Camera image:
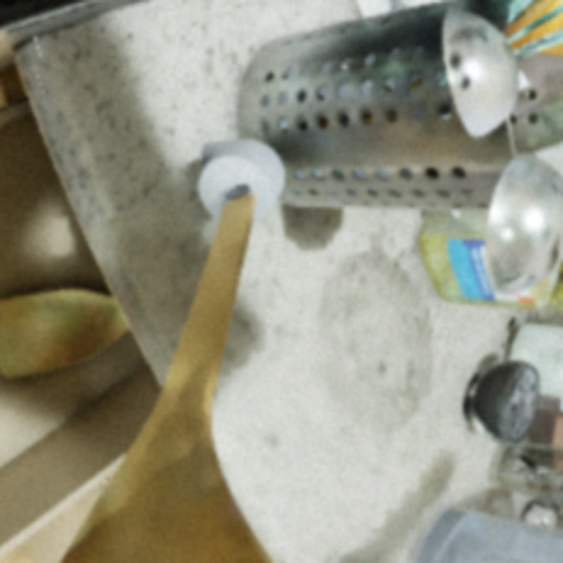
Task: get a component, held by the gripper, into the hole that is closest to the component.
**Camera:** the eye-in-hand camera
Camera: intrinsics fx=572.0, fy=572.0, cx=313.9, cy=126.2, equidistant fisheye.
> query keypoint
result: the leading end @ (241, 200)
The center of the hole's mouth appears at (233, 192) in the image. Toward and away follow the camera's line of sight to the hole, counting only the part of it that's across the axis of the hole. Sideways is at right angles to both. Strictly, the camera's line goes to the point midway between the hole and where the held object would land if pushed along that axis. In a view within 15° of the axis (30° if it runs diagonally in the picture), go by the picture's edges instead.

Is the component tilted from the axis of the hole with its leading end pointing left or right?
Left

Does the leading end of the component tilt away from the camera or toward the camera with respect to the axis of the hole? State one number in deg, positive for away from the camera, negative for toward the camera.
13.9

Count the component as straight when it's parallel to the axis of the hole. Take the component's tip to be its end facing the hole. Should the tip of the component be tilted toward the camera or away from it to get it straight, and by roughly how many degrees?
Toward the camera, 13.9°

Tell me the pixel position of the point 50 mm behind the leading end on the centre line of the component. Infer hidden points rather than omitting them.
(231, 235)

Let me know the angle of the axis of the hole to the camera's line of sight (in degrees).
30.4°

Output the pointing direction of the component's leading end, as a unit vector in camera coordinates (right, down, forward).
[-0.04, -0.18, 0.98]

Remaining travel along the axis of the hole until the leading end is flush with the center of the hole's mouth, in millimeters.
Unclear at this size: about 0 to 10 mm. A closer look would settle it.

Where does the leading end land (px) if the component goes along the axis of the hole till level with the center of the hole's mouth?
(243, 196)

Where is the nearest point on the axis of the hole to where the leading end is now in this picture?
(230, 195)

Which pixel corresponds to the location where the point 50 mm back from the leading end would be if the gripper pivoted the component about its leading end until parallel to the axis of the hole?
(204, 244)
